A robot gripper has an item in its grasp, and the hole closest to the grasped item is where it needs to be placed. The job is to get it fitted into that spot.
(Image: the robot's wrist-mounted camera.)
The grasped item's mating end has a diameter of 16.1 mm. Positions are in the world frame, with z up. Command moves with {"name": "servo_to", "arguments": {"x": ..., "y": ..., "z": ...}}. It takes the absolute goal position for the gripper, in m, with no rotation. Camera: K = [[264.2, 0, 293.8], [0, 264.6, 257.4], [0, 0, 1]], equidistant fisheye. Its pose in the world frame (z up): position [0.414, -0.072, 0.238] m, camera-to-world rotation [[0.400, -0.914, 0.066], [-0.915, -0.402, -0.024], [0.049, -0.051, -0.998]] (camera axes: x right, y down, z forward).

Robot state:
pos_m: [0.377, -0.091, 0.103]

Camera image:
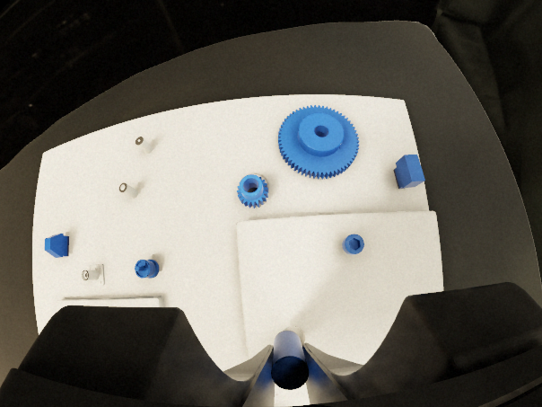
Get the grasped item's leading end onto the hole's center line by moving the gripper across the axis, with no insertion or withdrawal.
{"name": "servo_to", "arguments": {"x": 0.377, "y": -0.096, "z": 0.103}}
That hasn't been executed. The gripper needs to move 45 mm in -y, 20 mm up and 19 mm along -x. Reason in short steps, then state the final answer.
Now at [0.377, -0.091, 0.103]
Move by [-0.019, -0.045, 0.020]
x: 0.377 - 0.019 = 0.358
y: -0.091 - 0.045 = -0.136
z: 0.103 + 0.020 = 0.123
Final answer: {"name": "servo_to", "arguments": {"x": 0.358, "y": -0.136, "z": 0.123}}
